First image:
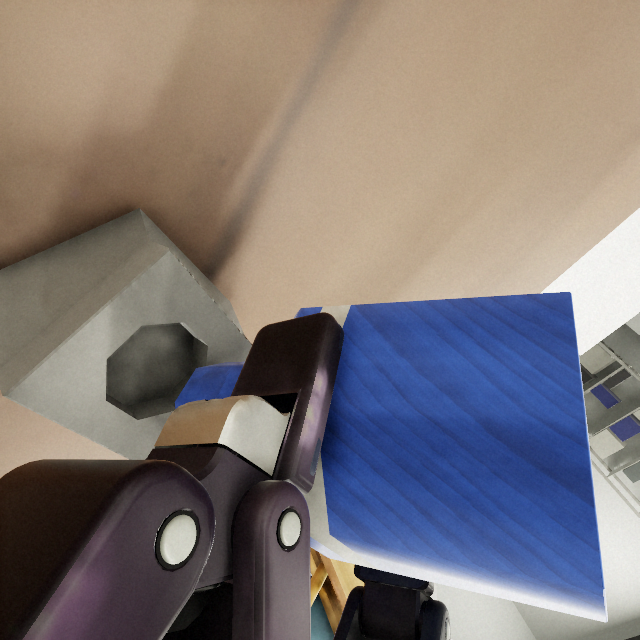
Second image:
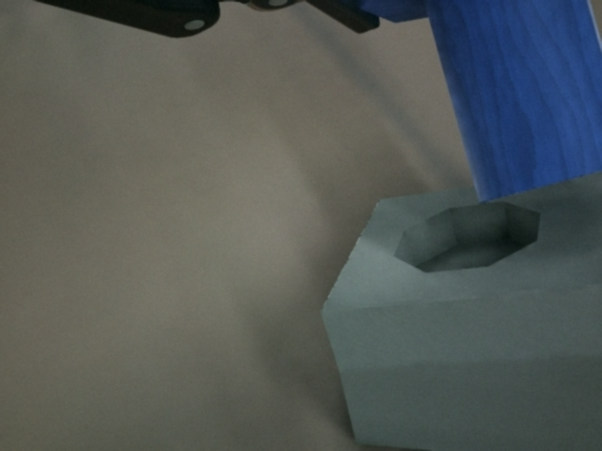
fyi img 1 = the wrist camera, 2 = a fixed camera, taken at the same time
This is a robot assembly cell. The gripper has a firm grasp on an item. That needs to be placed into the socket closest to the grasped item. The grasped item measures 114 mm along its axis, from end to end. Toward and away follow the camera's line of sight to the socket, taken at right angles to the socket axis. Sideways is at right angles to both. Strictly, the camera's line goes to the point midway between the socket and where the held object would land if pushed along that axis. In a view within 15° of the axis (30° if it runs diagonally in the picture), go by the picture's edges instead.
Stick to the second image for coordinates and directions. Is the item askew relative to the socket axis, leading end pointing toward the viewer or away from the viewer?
Toward
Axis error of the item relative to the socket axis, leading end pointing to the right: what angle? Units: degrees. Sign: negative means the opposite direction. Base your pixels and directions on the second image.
4
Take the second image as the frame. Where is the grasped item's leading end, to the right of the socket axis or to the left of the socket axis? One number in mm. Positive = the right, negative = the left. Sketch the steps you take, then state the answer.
Leading end at [556, 182], socket at [466, 234]
Gap along the axis ≈ 9.9 mm
Pushed straight in, it lands at [563, 220]
Its miss has a component of 97.6 px to the right
Scale that way ≈ 4.27 px/mm
Offset = 97.6 / 4.27 = 22.9 mm
So: 22.9
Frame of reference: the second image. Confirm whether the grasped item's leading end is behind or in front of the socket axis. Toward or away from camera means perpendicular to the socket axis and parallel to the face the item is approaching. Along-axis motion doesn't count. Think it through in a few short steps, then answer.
The second image: leading end at [556, 182], socket at [466, 234]
The first image: leading end at [216, 409], socket at [161, 370]
Let g be the gap along the axis, d the offset away from the second image's camera, and s the offset to the right in the second image
s ≈ 22.9 mm
In the second image it looks 7.4 mm out along the axis: 0.9 g + 0.43 d - 0.03 s = 7.4
In the first image it looks -2.9 mm across the axis (down is positive): -0.98 d - 0.22 s = -2.9
Solving: g = 10.0 mm, d = -2.2 mm
So: In front
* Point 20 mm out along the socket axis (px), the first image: [187, 395]
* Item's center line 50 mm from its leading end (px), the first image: [326, 417]
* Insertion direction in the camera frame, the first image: [-0.70, -0.29, 0.65]
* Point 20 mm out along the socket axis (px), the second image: [449, 160]
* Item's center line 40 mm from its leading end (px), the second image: [511, 18]
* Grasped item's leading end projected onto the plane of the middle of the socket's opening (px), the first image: [203, 398]
